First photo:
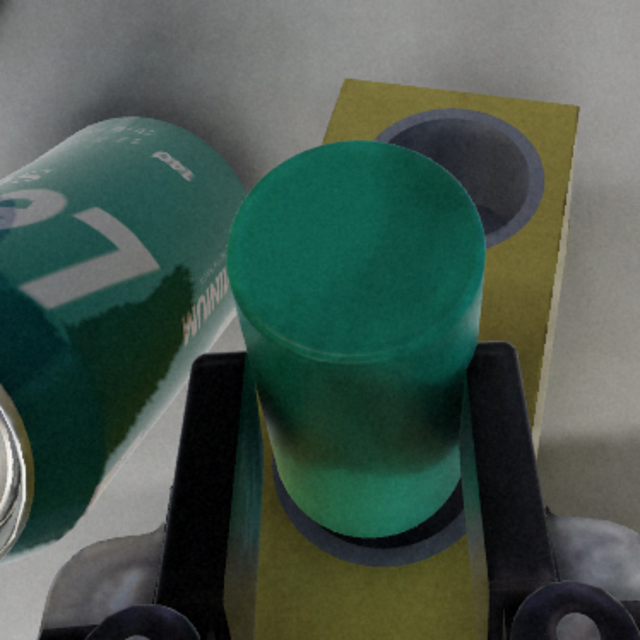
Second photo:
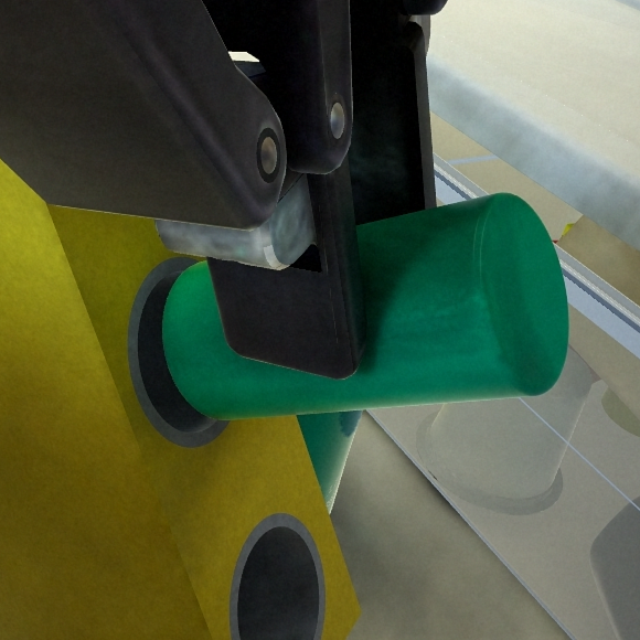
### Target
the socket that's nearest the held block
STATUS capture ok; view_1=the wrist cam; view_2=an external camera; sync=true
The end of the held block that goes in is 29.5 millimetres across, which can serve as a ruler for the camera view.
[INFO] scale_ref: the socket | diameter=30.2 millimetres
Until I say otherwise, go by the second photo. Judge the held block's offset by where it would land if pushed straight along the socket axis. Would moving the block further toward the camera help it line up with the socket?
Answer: Yes
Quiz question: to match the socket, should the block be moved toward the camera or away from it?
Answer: Toward it
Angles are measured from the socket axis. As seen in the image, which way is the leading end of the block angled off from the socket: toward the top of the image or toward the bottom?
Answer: bottom
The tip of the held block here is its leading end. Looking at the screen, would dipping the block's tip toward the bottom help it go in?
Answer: No
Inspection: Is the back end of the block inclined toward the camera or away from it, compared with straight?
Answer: The back end is inclined 5° toward the camera.
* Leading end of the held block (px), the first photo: [371, 442]
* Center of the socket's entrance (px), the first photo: [385, 453]
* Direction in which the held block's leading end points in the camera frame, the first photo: [0.03, 0.61, 0.79]
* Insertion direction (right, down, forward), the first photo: [0.06, 0.67, 0.74]
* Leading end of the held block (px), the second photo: [215, 340]
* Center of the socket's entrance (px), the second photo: [190, 351]
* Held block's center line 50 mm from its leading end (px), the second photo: [466, 300]
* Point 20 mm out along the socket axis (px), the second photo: [281, 343]
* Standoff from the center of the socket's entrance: 0.005 m
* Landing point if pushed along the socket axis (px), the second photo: [193, 342]
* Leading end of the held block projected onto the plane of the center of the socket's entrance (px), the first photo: [373, 457]
